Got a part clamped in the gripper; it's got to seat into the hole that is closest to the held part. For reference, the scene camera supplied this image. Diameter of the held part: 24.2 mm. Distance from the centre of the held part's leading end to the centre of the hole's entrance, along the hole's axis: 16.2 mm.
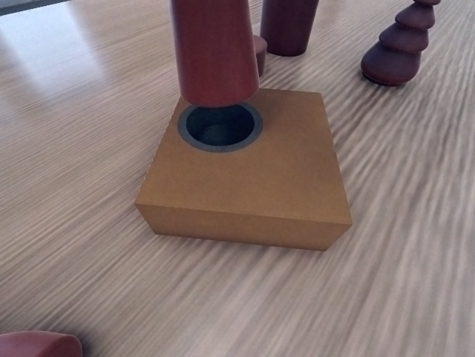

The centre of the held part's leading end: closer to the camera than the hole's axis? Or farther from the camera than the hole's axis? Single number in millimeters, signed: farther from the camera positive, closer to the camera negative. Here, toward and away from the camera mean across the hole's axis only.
-3.8

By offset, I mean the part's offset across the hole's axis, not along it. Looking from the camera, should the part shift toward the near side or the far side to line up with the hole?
Far side

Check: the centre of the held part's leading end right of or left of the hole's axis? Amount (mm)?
right, 0.2 mm

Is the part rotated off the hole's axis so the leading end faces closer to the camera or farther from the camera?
closer

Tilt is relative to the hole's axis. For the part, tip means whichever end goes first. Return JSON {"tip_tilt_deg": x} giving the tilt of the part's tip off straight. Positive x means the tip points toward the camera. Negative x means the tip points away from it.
{"tip_tilt_deg": 5}

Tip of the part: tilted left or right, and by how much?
Right by 5°

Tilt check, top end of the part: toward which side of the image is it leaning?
Left

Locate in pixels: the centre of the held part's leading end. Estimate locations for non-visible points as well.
(219, 86)

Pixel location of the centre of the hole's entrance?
(220, 121)

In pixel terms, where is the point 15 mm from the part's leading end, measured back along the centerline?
(212, 29)

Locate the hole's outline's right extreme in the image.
(254, 120)

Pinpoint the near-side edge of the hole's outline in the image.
(221, 146)

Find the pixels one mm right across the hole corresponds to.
2.7

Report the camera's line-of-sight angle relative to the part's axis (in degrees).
65 degrees

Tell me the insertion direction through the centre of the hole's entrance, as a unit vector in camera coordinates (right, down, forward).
[-0.03, 0.60, 0.80]

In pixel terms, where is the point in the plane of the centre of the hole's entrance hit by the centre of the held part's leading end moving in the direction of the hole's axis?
(221, 128)

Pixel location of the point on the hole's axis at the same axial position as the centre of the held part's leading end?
(218, 80)

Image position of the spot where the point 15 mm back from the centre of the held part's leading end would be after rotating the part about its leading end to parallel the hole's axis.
(217, 30)
